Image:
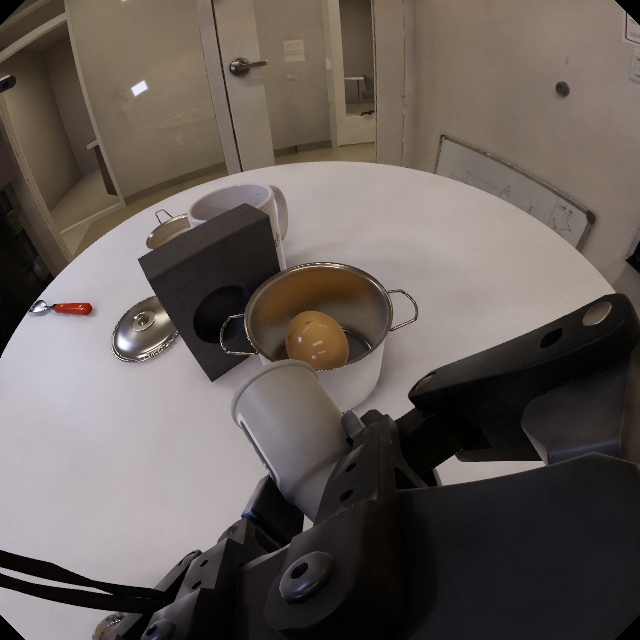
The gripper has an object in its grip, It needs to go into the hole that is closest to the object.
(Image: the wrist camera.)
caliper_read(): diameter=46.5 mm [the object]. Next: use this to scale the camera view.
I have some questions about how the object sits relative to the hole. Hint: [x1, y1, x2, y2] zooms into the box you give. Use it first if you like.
[70, 230, 420, 580]
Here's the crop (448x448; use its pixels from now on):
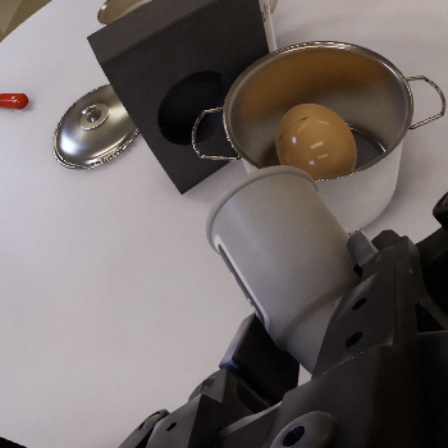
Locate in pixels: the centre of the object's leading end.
[261, 211]
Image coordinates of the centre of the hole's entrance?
[197, 109]
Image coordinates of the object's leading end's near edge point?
[232, 179]
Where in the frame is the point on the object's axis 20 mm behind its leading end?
[285, 249]
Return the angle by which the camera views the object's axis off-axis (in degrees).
51
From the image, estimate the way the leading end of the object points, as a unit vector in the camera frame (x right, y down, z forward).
[-0.52, -0.49, 0.70]
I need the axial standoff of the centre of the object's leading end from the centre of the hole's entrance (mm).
86.7
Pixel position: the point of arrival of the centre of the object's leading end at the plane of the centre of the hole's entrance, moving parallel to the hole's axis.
[168, 97]
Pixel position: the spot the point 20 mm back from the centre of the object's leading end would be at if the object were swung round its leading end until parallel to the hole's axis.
[293, 248]
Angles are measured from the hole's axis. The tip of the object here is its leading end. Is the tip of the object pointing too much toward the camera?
No
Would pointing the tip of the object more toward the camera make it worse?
No
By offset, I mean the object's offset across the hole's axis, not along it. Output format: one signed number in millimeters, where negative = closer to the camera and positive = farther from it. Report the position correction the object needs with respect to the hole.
20.4
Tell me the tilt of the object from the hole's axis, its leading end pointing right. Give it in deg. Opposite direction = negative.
+6
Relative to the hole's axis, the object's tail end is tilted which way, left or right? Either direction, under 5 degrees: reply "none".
Left
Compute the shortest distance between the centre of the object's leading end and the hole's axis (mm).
21.9
